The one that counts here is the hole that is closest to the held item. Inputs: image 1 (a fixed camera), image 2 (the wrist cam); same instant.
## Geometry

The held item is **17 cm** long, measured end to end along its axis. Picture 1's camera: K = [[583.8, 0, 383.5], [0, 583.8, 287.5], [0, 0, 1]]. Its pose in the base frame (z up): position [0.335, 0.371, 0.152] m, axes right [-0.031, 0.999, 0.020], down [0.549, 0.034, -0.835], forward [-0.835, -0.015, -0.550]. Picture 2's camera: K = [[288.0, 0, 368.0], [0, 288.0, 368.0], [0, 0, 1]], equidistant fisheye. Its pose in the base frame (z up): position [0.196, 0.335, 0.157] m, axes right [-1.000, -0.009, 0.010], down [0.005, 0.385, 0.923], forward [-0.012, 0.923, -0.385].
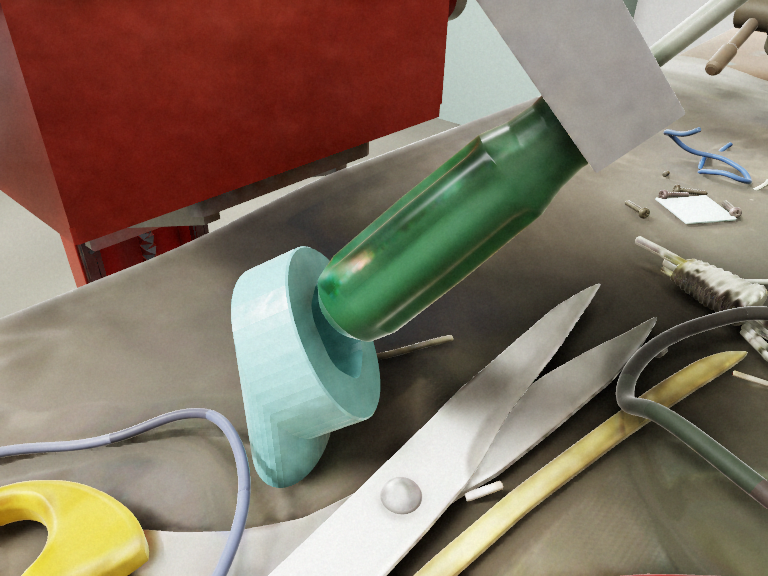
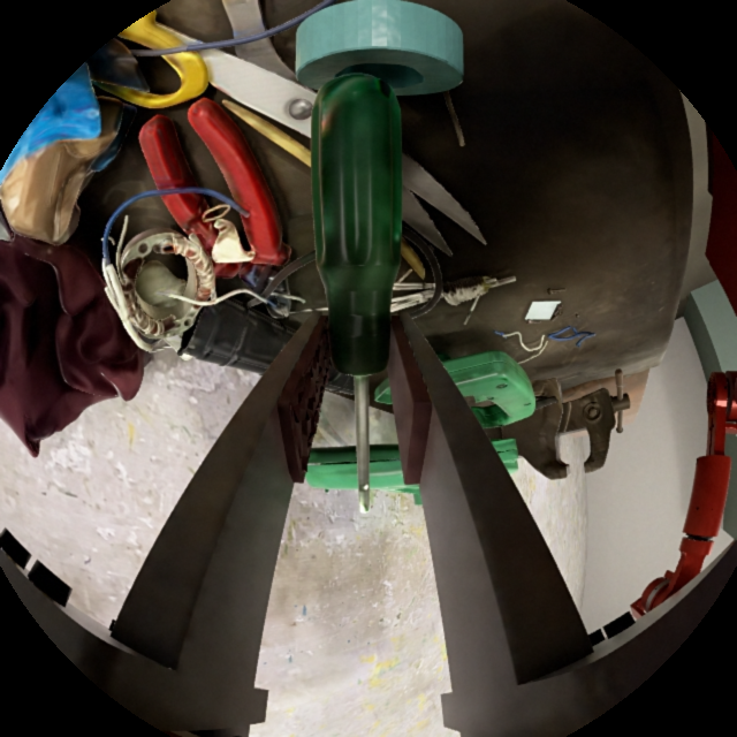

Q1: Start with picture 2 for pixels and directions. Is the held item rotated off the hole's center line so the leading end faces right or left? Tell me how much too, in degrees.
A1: left, 1°
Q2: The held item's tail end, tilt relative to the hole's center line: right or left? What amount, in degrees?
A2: right, 1°
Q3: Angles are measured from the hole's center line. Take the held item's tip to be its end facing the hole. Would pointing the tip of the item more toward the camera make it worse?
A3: No
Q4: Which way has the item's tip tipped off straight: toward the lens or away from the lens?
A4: Away from the lens, by 17°.
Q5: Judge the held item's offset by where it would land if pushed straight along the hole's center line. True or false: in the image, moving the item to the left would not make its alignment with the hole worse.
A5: False
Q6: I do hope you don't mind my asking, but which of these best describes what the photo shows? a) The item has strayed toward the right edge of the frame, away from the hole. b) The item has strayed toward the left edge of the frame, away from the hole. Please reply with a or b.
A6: b
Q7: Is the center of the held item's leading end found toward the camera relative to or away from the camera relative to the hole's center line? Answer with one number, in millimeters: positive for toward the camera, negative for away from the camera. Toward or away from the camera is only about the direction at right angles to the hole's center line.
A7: 9.6
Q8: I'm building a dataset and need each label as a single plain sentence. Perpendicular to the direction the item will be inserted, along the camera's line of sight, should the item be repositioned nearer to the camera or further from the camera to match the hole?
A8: It should be repositioned further from the camera.
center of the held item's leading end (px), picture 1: [335, 316]
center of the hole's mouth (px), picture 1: [338, 330]
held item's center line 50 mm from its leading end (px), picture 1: [469, 208]
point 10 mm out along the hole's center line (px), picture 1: [366, 318]
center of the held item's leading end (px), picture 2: [356, 82]
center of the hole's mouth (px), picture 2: [379, 77]
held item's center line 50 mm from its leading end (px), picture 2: [357, 220]
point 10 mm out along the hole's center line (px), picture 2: [379, 100]
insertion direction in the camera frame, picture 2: [0.00, -0.78, -0.63]
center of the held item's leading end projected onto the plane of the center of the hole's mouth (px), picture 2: [356, 69]
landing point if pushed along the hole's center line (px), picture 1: [320, 323]
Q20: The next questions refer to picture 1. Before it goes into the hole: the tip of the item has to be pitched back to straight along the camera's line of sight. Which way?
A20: Toward the lens
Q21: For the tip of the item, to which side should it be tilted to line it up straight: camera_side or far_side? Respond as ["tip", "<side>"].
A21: ["tip", "camera_side"]
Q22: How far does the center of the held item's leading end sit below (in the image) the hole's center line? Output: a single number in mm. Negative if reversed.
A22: -4.1
